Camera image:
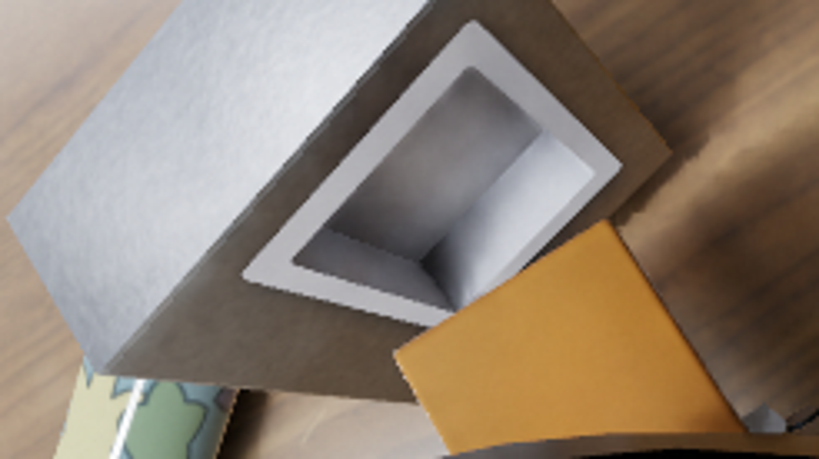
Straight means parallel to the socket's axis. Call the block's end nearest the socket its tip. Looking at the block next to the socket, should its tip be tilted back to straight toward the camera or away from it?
Its tip should be tilted back away from the camera.

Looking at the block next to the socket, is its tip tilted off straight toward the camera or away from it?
Its tip is tilted off toward the camera.

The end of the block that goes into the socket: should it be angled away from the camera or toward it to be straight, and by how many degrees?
Away from the camera, 9°

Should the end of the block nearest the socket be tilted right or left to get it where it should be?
left

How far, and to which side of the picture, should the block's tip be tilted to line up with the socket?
9° to the left
